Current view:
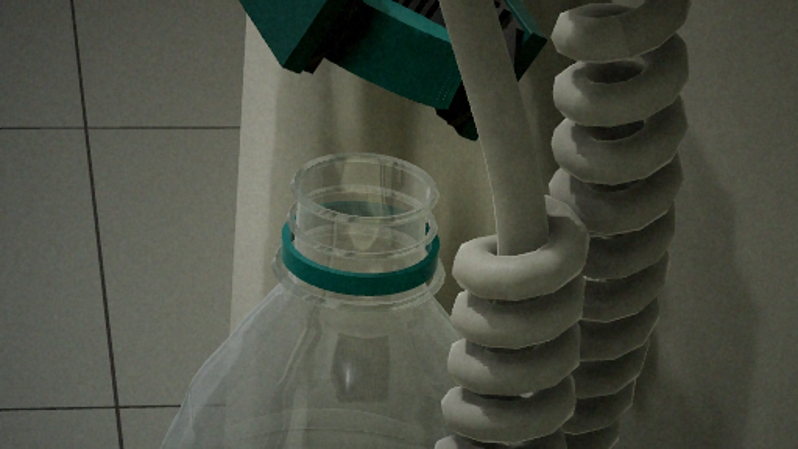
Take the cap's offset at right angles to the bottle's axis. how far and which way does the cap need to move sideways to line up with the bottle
1 mm right
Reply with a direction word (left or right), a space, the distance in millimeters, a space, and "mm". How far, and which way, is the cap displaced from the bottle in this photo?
left 1 mm
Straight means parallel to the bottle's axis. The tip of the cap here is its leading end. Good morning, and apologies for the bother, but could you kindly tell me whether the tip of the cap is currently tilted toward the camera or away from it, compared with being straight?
Toward
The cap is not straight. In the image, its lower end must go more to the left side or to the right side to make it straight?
right
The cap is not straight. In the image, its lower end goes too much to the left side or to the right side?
left
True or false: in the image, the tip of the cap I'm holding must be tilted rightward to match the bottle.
True
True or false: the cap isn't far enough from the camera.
False
